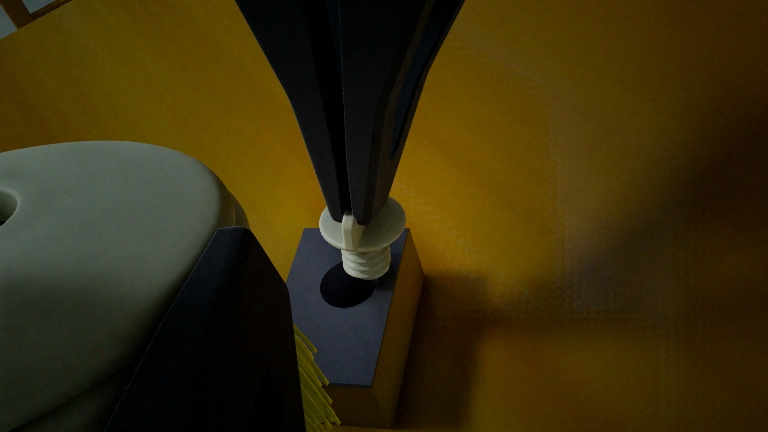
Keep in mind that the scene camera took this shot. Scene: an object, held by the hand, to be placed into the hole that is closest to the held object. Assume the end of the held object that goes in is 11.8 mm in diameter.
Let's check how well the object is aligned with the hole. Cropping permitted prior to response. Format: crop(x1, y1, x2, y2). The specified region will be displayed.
crop(290, 190, 460, 360)
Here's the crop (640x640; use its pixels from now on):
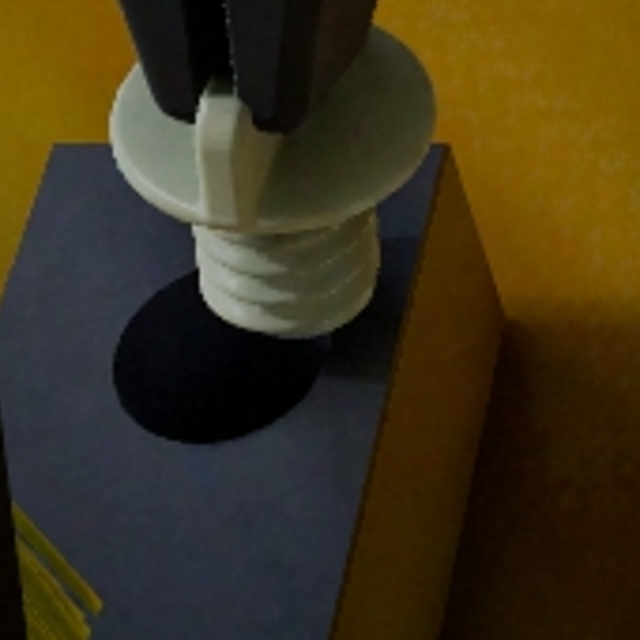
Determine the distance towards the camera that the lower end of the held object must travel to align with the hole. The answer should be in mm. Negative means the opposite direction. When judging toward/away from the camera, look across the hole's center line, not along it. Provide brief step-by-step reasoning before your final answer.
Lower end at [288, 285], hole at [221, 350]
Gap along the axis ≈ 2.8 mm
Pushed straight in, it lands at [299, 311]
Its miss has a component of 4.8 px further from the camera
Scale that way ≈ 11.56 px/mm
Offset = 4.8 / 11.56 = 0.4 mm
Answer: 0.4
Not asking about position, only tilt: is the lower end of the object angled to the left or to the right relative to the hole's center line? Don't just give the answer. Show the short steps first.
Lower end at [288, 285]
10 mm back along its center line: [276, 173]
If it were straight, that would be at [249, 188]
The difference has a component of 31.0 px to the right
At about 15.93 px/mm, that's 31.0 / 15.93 = 1.9 mm
Its back end leans asin(1.9 / 10) = 11° that way, so its lower end points to the left
Answer: Left
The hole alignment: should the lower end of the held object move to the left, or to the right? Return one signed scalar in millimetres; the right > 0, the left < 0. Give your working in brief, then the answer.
Lower end at [288, 285], hole at [221, 350]
Gap along the axis ≈ 2.8 mm
Pushed straight in, it lands at [299, 311]
Its miss has a component of 87.2 px to the right
Scale that way ≈ 15.26 px/mm
Offset = 87.2 / 15.26 = 5.7 mm
Answer: -5.7
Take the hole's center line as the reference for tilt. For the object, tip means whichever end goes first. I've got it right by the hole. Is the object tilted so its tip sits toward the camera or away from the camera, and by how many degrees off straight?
Tip toward the camera, 2°
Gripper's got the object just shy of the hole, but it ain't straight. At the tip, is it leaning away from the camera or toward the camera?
Toward
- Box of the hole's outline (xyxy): [112, 261, 330, 443]
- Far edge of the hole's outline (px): [189, 272]
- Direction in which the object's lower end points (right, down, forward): [0.06, 0.75, 0.66]
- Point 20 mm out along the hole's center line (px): [134, 153]
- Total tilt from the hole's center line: 11°
